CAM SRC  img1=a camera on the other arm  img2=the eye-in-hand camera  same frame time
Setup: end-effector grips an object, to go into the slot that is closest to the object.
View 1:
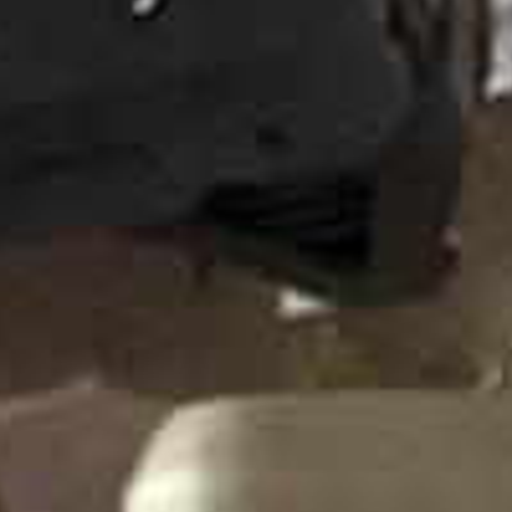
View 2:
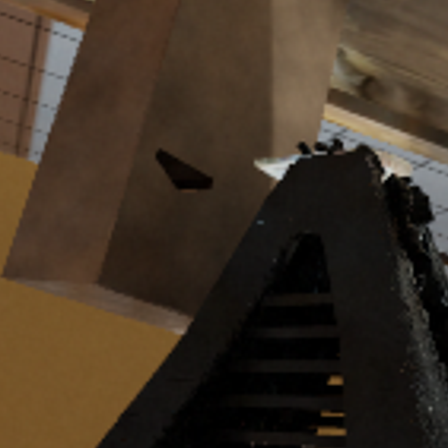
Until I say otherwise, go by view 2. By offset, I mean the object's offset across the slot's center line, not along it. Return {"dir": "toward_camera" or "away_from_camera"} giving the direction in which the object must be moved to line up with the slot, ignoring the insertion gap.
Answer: {"dir": "toward_camera"}
